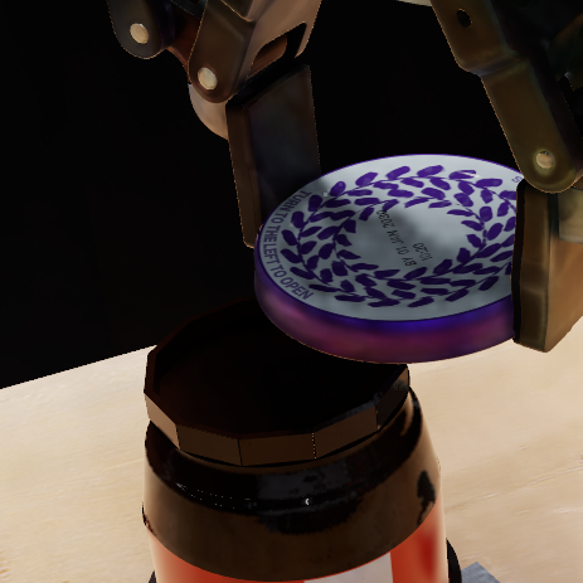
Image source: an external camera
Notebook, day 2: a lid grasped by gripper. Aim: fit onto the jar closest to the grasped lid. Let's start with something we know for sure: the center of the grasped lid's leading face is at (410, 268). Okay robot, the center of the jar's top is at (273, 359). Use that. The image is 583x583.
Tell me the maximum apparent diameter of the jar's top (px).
265 px
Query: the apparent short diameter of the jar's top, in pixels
143 px
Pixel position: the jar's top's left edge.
(141, 372)
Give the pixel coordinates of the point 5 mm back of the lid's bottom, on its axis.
(409, 248)
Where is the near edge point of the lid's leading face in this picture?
(426, 364)
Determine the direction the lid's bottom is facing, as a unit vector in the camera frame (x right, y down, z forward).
[0.15, 0.77, 0.62]
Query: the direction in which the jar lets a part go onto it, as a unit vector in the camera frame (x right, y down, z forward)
[0.14, 0.82, 0.55]
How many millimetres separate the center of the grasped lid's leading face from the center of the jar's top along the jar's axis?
21.1 mm
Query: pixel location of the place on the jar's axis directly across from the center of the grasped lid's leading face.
(263, 278)
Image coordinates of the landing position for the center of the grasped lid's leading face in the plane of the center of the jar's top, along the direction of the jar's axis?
(415, 351)
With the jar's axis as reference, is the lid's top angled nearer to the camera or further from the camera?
Nearer
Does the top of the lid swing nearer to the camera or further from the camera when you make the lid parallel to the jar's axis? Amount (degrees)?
Further, 4 deg
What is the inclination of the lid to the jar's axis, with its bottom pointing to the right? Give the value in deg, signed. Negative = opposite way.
0
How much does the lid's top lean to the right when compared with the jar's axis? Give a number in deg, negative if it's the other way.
0
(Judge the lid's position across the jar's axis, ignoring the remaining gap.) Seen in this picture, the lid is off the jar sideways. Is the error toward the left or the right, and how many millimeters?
Toward the right, 31.5 mm
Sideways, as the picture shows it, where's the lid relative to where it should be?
Too far right
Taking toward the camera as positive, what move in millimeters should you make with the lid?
-2.4 mm
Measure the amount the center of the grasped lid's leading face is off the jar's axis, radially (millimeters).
31.6 mm
